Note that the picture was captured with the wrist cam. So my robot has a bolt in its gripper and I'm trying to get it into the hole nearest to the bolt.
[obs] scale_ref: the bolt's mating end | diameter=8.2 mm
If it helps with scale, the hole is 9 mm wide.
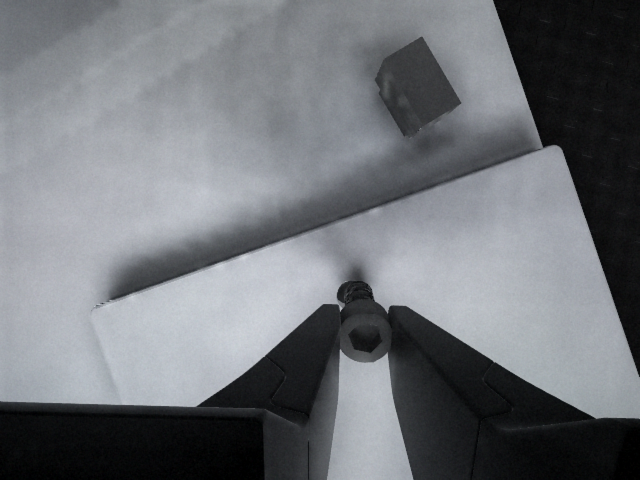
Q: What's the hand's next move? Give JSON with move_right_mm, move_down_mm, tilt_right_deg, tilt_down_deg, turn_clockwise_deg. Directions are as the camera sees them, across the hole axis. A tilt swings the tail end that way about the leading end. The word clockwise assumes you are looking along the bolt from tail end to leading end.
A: {"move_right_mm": -1.3, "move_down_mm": 1.1, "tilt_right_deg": 3, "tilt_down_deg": -13, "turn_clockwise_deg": 0}
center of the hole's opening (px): (352, 295)
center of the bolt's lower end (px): (358, 293)
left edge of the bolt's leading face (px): (343, 293)
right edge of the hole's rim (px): (367, 295)
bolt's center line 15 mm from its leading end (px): (361, 314)
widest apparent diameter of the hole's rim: 30 px
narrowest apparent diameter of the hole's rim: 29 px
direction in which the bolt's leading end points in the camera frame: [0.03, -0.23, 0.97]
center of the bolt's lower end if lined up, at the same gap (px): (353, 297)
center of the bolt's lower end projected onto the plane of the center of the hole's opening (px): (356, 291)
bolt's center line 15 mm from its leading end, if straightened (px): (365, 301)
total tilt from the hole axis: 13°
